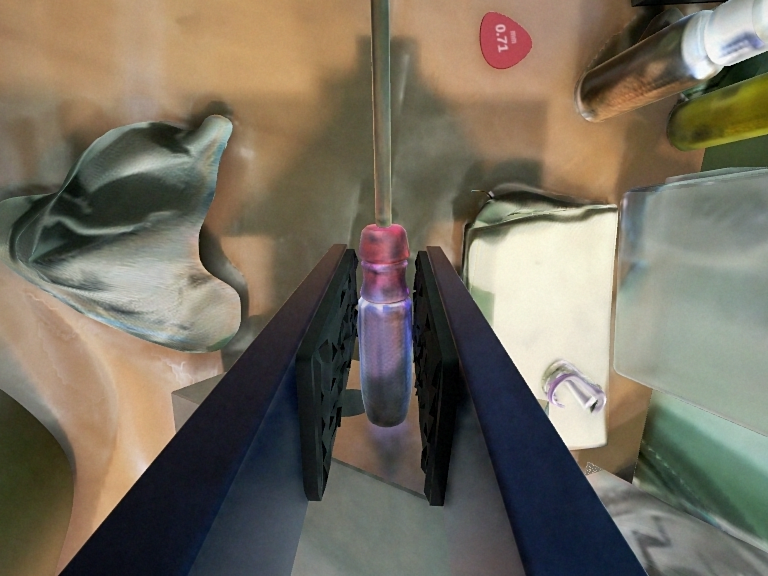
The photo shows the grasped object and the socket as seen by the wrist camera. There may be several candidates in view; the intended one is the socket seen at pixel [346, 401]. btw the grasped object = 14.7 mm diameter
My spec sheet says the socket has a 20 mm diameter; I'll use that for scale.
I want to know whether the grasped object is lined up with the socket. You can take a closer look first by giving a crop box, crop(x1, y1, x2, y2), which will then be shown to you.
crop(190, 230, 480, 520)
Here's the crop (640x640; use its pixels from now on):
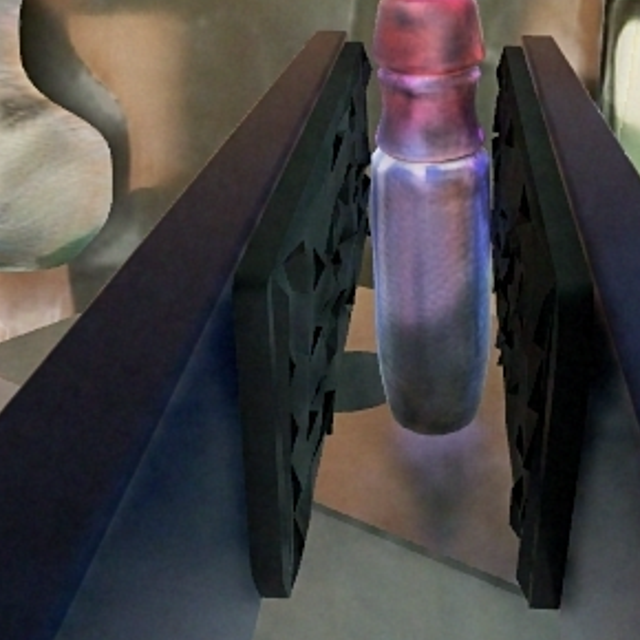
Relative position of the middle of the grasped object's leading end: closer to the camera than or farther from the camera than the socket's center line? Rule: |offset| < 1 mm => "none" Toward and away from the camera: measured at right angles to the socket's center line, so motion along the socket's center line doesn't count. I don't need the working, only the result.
Closer
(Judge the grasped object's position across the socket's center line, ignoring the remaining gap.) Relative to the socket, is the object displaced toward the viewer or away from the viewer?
Toward the viewer
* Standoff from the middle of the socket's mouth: 1.4 mm
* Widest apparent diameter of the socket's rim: 133 px
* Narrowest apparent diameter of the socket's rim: 60 px
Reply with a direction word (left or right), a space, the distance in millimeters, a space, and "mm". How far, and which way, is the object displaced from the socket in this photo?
right 12.5 mm
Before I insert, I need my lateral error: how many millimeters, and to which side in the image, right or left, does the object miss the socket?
12.5 mm, right
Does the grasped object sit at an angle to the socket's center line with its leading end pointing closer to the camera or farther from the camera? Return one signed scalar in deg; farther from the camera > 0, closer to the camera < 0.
13.0
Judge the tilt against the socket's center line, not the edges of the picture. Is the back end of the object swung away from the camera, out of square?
No
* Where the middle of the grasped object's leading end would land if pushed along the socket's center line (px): [434, 419]
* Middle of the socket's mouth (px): [346, 379]
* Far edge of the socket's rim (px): [348, 351]
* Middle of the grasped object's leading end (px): [434, 409]
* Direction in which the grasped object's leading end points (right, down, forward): [0.02, 0.93, 0.36]
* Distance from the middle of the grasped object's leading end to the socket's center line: 18.3 mm
